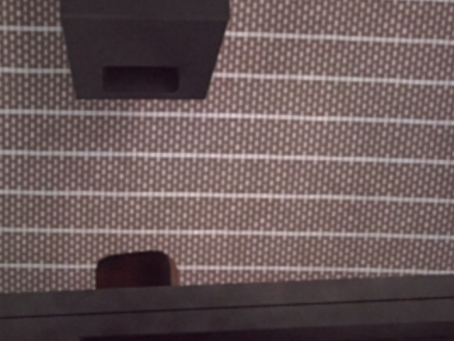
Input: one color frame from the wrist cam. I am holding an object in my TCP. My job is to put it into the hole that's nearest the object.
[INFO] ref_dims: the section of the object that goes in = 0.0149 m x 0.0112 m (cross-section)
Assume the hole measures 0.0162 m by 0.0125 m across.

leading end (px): (137, 255)
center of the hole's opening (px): (140, 80)
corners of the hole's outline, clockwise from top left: (99, 65), (182, 66), (177, 92), (101, 92)
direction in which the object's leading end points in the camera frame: [-0.05, -0.94, 0.34]
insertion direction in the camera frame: [-0.03, -0.94, 0.33]
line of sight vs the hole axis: 65 deg
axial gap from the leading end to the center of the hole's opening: 34 mm
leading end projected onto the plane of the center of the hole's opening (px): (135, 96)

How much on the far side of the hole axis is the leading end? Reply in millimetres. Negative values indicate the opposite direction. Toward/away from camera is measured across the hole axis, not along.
8

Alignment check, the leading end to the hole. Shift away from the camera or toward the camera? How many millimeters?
toward, 8 mm

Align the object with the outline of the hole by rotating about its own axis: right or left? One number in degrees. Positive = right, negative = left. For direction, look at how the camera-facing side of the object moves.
16

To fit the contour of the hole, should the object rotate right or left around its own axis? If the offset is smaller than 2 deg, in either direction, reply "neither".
right

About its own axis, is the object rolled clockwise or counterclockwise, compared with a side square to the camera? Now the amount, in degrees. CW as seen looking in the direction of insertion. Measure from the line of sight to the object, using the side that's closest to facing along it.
counterclockwise, 15 deg

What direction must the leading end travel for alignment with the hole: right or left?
right
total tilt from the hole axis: 1 deg
